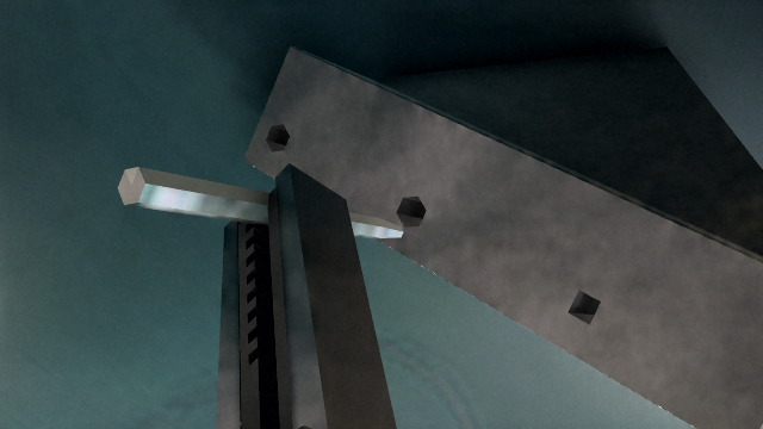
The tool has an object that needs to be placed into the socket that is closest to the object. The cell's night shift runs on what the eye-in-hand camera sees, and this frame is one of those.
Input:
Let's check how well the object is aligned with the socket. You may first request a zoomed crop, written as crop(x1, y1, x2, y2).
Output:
crop(320, 160, 460, 300)
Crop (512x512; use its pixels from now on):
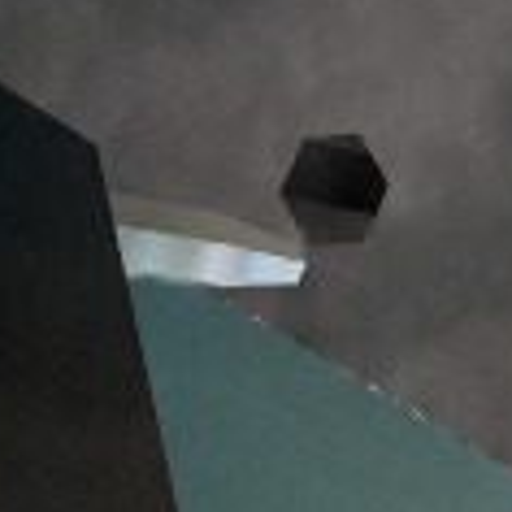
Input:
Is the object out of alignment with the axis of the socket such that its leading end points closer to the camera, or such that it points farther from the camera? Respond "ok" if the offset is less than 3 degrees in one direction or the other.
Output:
ok
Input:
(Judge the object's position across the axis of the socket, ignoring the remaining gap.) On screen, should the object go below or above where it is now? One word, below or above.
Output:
above
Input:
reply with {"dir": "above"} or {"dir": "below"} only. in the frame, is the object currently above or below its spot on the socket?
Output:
{"dir": "below"}
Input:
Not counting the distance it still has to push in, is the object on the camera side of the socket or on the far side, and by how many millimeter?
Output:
On the camera side, 1.9 mm.
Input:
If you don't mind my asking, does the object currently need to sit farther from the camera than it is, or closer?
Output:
farther
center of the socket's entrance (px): (333, 189)
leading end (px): (288, 265)
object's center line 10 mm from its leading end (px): (182, 246)
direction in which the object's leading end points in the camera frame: [0.57, 0.12, 0.81]
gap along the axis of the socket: 5.7 mm
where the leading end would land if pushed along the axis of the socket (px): (344, 276)
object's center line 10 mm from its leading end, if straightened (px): (182, 245)
